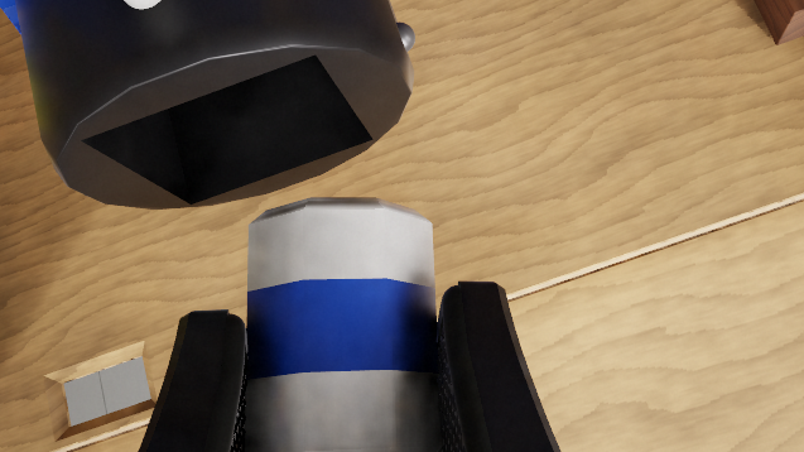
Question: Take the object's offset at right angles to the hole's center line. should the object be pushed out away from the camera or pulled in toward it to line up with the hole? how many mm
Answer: pulled in toward the camera, 2 mm
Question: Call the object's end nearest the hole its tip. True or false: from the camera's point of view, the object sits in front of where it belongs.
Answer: False
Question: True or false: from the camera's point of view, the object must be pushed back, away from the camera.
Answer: False
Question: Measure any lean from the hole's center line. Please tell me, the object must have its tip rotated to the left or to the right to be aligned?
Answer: To the left.
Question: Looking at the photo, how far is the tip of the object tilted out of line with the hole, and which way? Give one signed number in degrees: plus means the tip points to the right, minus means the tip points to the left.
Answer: 15°
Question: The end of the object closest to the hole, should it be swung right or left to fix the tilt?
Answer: It should be swung left.
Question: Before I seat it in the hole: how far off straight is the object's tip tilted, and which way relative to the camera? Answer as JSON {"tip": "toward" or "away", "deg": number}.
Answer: {"tip": "toward", "deg": 2}
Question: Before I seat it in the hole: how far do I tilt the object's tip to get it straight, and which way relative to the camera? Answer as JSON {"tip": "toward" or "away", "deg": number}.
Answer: {"tip": "away", "deg": 2}
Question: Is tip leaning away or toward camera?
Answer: toward
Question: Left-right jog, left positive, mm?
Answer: 9 mm
